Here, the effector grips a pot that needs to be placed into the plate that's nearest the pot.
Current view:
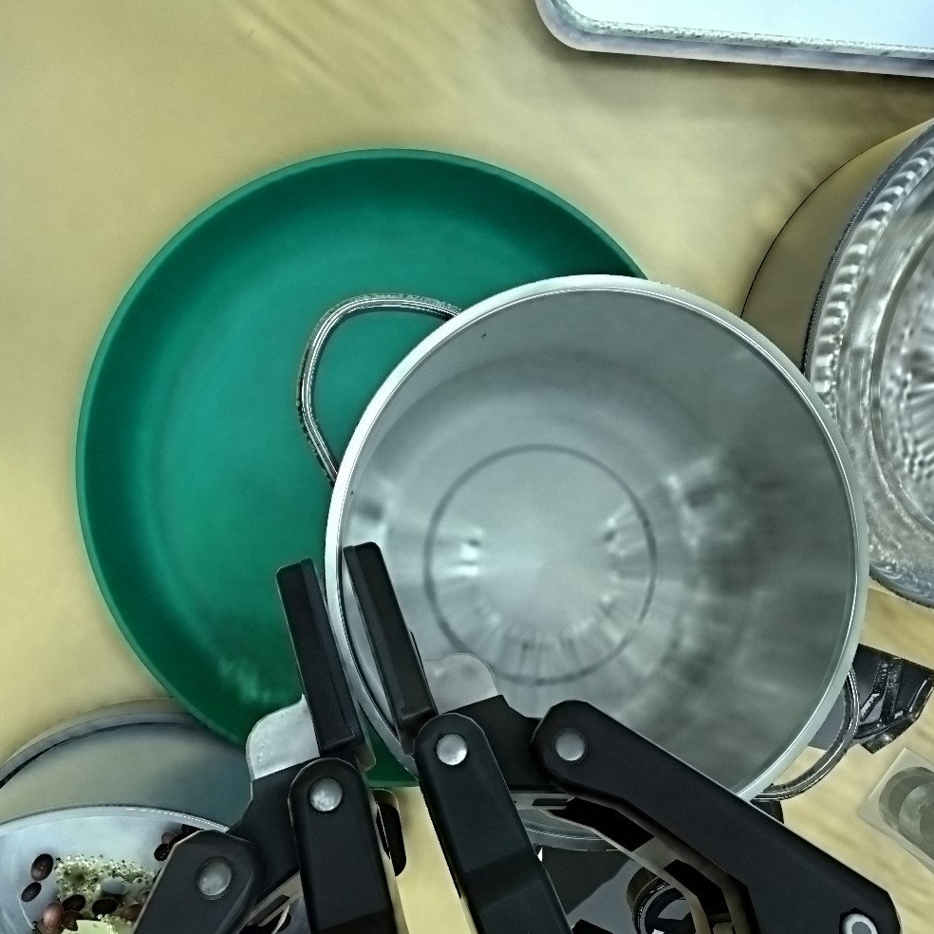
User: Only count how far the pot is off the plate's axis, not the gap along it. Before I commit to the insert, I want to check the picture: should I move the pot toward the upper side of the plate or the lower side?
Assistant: Move it toward the upper side in the picture.

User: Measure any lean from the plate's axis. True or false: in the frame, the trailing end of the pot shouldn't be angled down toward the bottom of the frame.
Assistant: False

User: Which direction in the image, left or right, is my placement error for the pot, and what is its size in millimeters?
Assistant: Right, 33 mm

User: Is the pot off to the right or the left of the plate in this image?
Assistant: The right

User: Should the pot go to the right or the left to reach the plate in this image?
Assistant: The left
